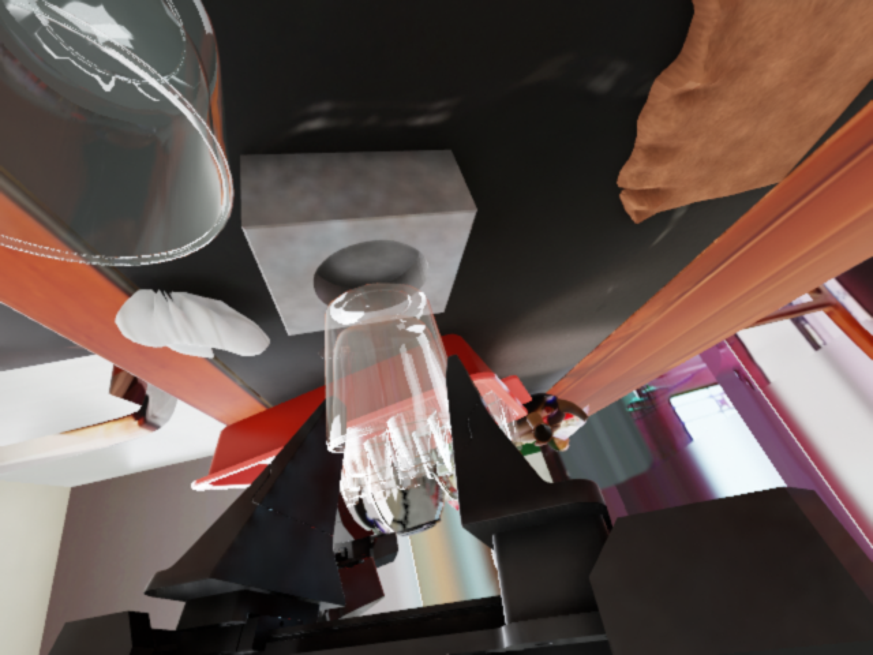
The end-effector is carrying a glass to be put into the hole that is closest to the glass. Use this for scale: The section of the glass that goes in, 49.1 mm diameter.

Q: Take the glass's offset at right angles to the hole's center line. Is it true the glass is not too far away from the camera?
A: No
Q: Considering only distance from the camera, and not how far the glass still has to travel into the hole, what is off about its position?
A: It is too far from the camera
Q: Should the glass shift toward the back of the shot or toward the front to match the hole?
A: Toward the front
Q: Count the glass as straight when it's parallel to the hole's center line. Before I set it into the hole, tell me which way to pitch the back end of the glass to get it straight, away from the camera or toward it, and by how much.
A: Toward the camera by 5.2°
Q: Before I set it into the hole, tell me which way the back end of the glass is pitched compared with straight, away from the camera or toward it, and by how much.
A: Away from the camera by 5.2°
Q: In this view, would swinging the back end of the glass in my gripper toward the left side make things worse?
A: Yes
